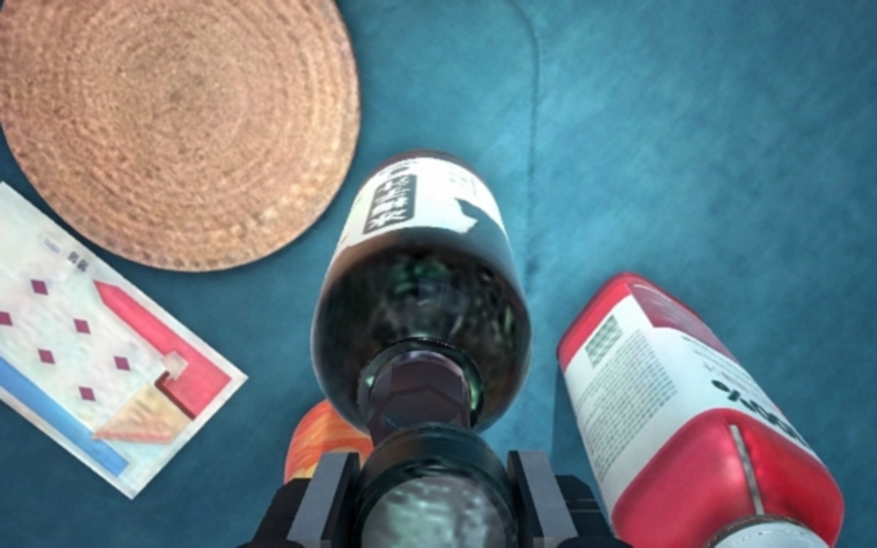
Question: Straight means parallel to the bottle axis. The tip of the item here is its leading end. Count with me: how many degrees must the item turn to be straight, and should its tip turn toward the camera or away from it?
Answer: 9 degrees, toward the camera.
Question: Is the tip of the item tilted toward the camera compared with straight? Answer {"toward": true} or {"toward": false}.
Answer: {"toward": false}
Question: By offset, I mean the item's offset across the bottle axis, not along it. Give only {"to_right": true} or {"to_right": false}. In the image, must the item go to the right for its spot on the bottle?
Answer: {"to_right": false}
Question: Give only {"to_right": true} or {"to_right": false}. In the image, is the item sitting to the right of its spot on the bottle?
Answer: {"to_right": true}
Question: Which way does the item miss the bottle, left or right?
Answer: right
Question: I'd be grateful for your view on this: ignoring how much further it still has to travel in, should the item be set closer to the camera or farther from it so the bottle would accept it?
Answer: farther
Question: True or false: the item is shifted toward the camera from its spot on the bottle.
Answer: True
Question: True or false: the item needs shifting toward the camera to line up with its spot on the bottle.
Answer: False
